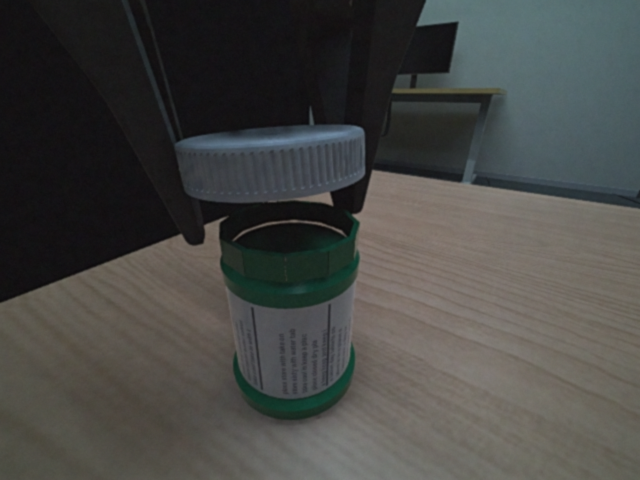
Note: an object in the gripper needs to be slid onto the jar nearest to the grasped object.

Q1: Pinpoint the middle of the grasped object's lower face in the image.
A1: [277, 174]
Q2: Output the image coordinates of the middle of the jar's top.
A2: [290, 222]
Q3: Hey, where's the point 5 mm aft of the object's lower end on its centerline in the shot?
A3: [274, 153]
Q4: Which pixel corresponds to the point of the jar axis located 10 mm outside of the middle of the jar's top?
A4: [288, 183]
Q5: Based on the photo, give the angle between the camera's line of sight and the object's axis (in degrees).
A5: 78°
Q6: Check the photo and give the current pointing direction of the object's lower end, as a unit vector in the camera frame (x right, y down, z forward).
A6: [0.06, 0.90, 0.43]
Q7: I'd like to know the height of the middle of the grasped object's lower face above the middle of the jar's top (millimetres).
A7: 11.9 mm
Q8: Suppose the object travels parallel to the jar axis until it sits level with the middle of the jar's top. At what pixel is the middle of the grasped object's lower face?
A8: [280, 221]
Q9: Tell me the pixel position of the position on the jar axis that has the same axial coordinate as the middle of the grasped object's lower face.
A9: [288, 175]
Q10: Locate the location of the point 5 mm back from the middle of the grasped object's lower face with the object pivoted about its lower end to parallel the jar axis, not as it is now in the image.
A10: [276, 153]
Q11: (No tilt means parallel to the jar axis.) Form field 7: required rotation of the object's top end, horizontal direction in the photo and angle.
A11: Right, 4°
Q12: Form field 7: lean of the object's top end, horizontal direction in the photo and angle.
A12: Left, 4°
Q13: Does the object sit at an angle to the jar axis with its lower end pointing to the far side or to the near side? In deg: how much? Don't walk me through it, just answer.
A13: Near side, 1°
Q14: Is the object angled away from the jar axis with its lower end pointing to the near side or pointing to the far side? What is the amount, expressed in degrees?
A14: Near side, 1°
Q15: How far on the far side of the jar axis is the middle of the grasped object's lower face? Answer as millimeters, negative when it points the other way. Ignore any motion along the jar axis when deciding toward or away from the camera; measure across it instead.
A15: 1.0
